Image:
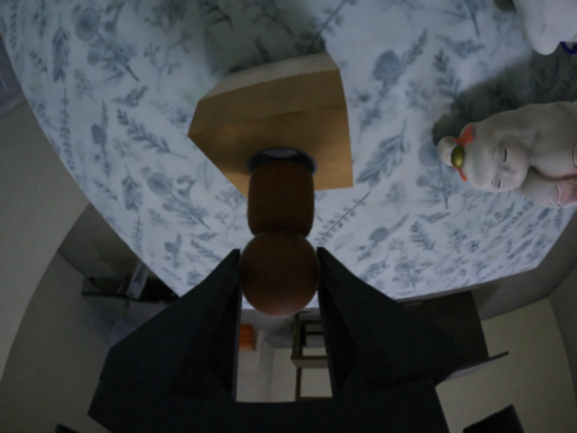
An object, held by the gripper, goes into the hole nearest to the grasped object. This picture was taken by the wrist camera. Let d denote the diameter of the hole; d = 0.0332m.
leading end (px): [281, 176]
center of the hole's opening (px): [282, 168]
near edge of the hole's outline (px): [282, 149]
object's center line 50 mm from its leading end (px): [279, 278]
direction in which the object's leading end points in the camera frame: [0.02, -0.93, 0.36]
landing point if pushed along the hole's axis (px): [282, 166]
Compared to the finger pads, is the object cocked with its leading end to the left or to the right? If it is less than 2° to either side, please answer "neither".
right
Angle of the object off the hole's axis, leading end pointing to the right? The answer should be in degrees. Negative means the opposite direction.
0
